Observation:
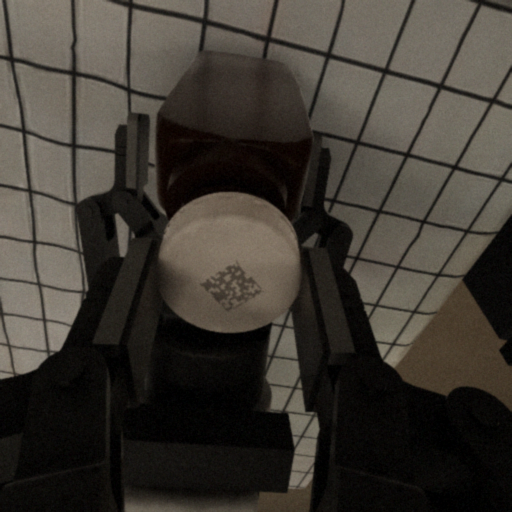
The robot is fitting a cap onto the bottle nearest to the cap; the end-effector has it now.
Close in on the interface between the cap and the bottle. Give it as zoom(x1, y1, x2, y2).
zoom(130, 60, 360, 290)
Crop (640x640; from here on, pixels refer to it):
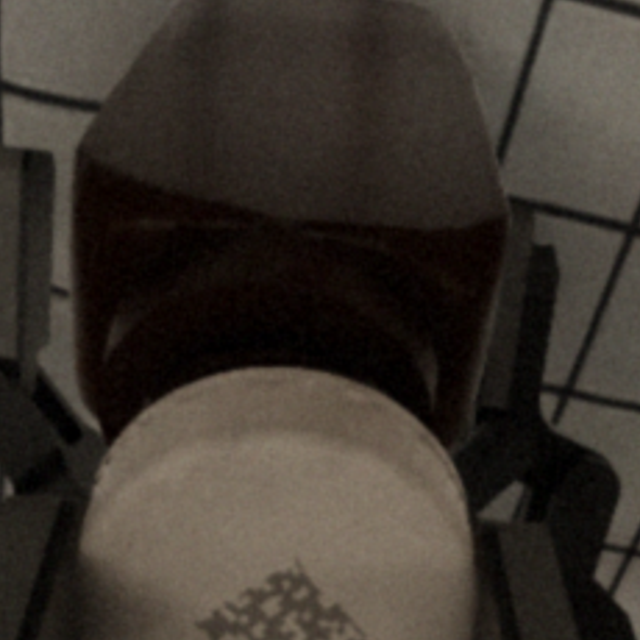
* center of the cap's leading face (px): [279, 540]
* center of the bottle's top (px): [266, 470]
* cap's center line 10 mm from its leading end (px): [276, 598]
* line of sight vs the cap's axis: 33°
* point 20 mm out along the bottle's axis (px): [256, 572]
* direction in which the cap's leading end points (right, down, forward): [-0.02, -0.55, 0.83]
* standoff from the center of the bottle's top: 23.3 mm
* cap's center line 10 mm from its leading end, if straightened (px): [275, 603]
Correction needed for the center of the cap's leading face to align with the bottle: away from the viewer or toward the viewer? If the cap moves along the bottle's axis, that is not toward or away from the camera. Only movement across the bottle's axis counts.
away
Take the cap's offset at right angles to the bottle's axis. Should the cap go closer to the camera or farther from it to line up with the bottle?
Farther
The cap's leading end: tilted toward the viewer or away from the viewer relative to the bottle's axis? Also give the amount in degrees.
away, 4°
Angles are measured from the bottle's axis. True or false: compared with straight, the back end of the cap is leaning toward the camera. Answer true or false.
true
